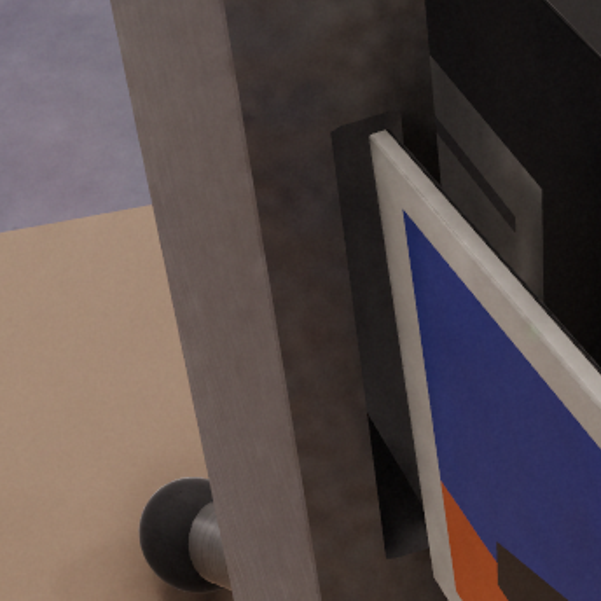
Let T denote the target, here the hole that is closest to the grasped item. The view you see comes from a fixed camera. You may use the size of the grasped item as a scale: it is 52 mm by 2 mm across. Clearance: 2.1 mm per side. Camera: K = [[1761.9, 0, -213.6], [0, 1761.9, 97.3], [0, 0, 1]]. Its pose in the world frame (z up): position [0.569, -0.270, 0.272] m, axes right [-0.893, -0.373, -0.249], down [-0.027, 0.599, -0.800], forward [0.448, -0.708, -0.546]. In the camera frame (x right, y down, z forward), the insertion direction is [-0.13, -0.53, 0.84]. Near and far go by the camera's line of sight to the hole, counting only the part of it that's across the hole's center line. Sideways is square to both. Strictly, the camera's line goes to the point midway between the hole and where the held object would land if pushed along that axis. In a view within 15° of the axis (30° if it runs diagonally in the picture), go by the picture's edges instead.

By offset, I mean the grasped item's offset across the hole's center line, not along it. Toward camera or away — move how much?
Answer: 1 mm away from the camera.
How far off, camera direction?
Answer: 1 mm too close to the camera.
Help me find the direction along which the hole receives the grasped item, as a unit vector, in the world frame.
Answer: [0.51, -0.86, 0.00]
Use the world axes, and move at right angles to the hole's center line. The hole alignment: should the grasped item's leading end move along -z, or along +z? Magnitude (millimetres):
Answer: 2 mm -z
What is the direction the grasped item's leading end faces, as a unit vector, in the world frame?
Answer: [0.50, -0.86, -0.10]
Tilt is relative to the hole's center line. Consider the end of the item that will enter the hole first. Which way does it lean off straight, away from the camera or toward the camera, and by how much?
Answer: Away from the camera, 5°
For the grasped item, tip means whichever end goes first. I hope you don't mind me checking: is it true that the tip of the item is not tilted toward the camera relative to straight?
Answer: Yes
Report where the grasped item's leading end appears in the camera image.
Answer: (413, 368)
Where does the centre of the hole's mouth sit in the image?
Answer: (392, 355)
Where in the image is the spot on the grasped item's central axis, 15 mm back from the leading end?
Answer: (488, 474)
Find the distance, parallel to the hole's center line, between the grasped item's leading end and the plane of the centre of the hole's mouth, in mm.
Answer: 4 mm
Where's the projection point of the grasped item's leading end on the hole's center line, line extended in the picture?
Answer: (409, 381)
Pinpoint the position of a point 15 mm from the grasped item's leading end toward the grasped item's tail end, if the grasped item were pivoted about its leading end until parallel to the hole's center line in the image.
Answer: (489, 486)
